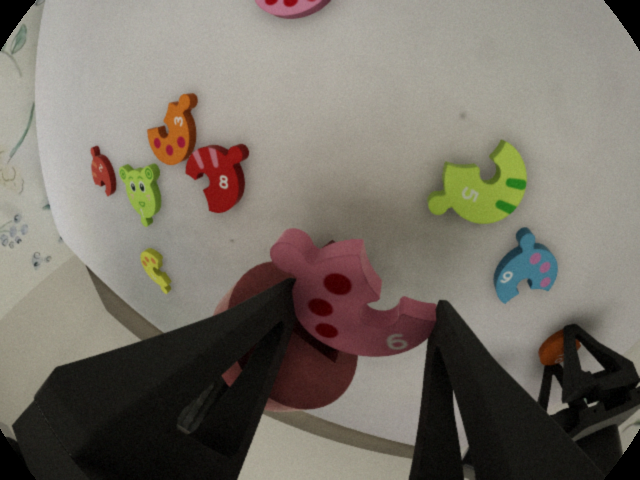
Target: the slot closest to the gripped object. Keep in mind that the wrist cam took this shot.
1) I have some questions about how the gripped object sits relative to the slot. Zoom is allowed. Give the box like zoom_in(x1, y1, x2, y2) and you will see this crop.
zoom_in(130, 140, 430, 440)
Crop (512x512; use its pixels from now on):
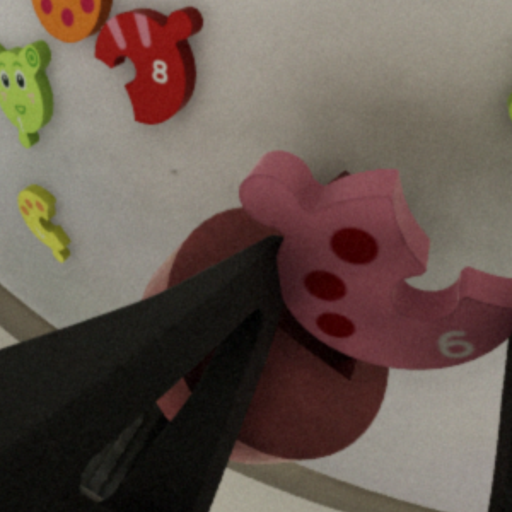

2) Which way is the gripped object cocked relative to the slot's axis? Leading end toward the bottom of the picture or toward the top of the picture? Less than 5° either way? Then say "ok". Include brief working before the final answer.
Leading end at (321, 324)
30 mm back along its center line: (422, 274)
If it were straight, that would be at (421, 272)
The difference has a component of 1.6 px toward the bottom of the picture
At about 5.2 px/mm, that's 1.6 / 5.2 = 0.3 mm
Its back end leans asin(0.3 / 30) = 1° that way, so its leading end points toward the top of the picture
Final answer: ok

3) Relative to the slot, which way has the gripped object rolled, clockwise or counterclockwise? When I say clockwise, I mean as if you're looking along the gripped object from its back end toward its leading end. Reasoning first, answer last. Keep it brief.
Across its leading end, its midline runs from (294, 303) to (347, 344)
Matched to the slot, that would run from (294, 302) to (347, 345)
So it's rolled about 2° counterclockwise
Final answer: counterclockwise

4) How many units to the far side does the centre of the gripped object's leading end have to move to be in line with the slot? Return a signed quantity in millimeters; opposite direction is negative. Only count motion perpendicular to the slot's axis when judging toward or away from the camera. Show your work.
Leading end at (321, 324), slot at (295, 323)
Gap along the axis ≈ 14.3 mm
Pushed straight in, it lands at (286, 341)
Its miss has a component of 17.0 px to the near side
Scale that way ≈ 2.92 px/mm
Offset = 17.0 / 2.92 = 5.8 mm
Final answer: +5.8

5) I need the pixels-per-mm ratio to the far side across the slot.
2.8

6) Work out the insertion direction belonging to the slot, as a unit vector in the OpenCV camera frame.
[-0.63, 0.54, 0.55]

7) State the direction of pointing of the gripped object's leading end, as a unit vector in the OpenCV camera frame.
[-0.63, 0.53, 0.56]

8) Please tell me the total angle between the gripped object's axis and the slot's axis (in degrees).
1°
